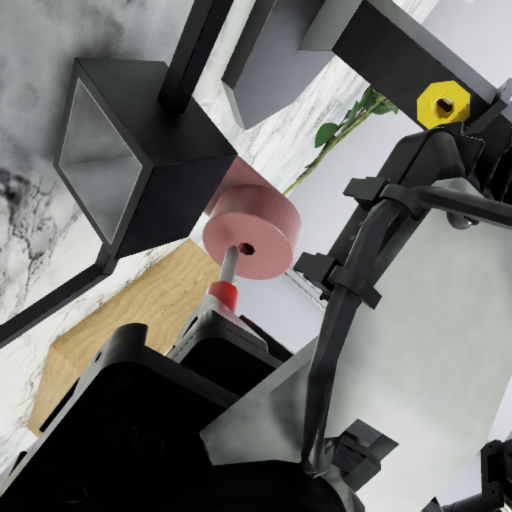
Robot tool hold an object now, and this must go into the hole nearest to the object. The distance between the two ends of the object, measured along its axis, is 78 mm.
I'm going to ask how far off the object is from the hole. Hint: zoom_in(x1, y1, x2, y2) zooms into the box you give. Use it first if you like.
zoom_in(190, 210, 290, 310)
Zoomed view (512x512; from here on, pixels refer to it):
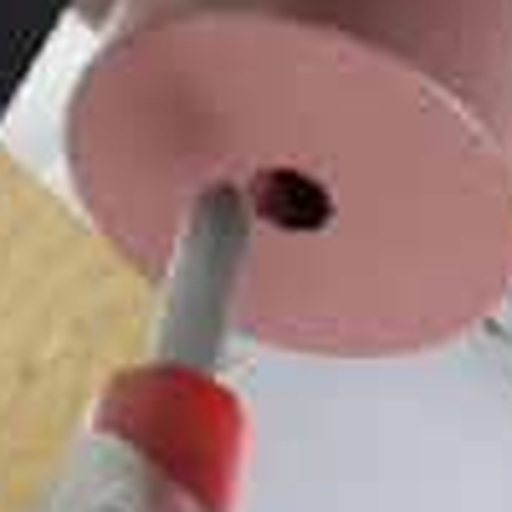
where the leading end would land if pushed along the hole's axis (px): [238, 162]
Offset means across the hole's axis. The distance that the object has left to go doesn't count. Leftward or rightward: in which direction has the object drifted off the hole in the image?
Leftward
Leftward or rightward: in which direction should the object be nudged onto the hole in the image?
Rightward
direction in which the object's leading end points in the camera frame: [0.11, -0.63, 0.77]
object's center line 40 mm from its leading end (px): [163, 449]
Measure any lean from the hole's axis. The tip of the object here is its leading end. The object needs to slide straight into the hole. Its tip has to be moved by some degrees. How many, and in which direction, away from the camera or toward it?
11 degrees, toward the camera.
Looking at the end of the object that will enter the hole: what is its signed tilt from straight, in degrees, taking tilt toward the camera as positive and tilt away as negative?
-11°
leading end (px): [225, 191]
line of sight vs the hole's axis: 49°
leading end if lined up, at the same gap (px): [276, 229]
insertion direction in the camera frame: [0.27, -0.71, 0.65]
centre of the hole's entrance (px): [288, 200]
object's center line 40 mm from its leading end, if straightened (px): [98, 478]
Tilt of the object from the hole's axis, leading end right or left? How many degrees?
left, 7°
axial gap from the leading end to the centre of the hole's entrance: 4.6 mm
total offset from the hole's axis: 7.2 mm
